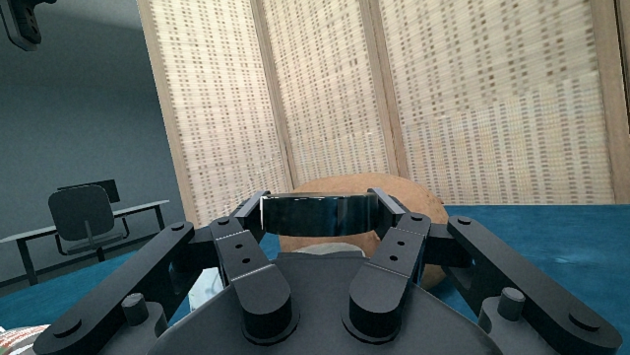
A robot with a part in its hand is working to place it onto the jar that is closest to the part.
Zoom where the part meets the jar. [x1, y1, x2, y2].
[230, 135, 450, 355]
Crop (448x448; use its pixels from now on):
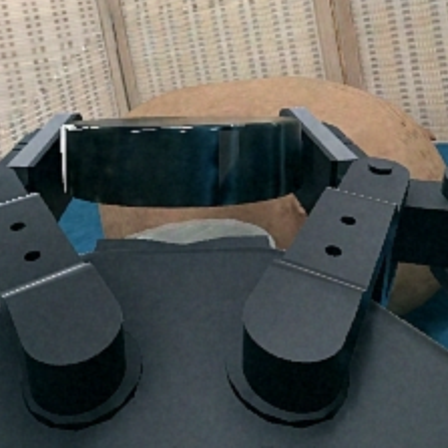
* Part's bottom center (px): (182, 182)
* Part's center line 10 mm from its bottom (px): (181, 146)
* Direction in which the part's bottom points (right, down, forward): [0.02, 1.00, -0.03]
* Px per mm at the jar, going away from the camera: 1.6
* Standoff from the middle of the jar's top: 0.019 m
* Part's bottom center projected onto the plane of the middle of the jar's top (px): (195, 246)
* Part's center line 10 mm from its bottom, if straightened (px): (174, 147)
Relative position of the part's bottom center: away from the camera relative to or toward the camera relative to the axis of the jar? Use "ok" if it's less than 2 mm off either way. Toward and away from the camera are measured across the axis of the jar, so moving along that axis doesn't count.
Away
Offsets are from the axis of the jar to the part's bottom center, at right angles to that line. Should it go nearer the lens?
Yes
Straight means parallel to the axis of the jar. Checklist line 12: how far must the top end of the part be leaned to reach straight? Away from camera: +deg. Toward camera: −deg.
-5°
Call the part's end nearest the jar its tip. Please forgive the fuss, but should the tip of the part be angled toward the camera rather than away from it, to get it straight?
No
